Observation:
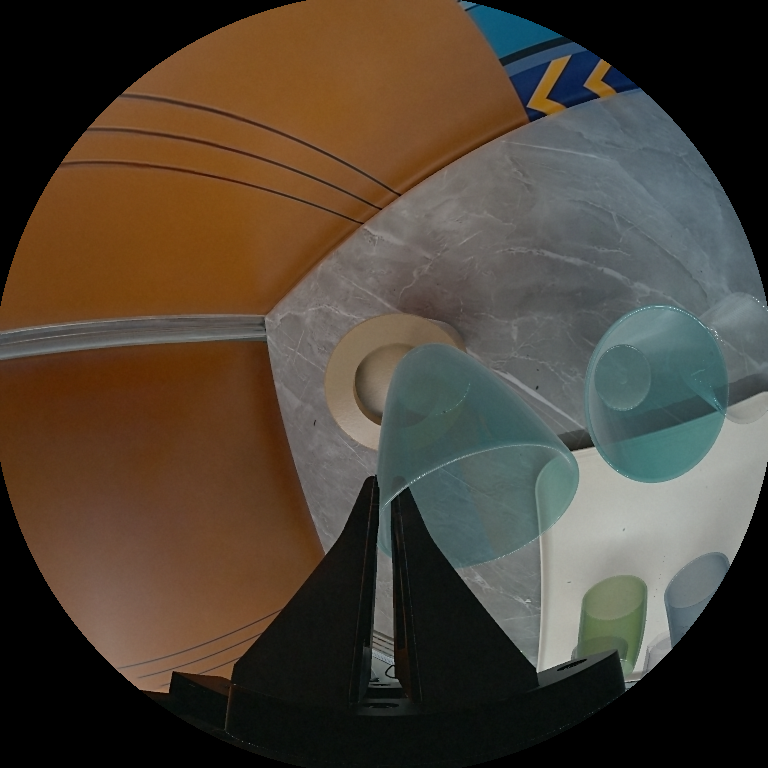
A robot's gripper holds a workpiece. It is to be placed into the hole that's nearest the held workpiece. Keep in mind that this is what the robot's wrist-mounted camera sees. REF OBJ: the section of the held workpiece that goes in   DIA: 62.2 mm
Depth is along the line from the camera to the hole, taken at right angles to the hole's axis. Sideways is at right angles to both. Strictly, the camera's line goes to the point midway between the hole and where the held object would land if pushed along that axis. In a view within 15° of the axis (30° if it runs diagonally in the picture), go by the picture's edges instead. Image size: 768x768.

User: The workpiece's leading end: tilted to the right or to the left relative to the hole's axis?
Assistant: right
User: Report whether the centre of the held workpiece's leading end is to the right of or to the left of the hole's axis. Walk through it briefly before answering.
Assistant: Leading end at [432, 380], hole at [397, 387]
Gap along the axis ≈ 10.0 mm
Pushed straight in, it lands at [430, 377]
Its miss has a component of 33.7 px to the right
Scale that way ≈ 1.38 px/mm
Offset = 33.7 / 1.38 = 24.4 mm
=> right
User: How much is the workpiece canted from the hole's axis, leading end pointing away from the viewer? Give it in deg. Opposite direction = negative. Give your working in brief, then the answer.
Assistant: If it were straight, the workpiece would be seen about 18° from end-on
It's seen about 29° from end-on
Its tail end leans 29 - 18 = 11° away from the viewer, so its leading end points toward the viewer
=> -11
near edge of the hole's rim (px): [376, 348]
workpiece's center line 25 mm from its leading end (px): [439, 398]
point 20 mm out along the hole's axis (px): [399, 395]
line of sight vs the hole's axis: 15 degrees
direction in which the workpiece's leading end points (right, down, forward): [-0.02, -0.46, 0.89]
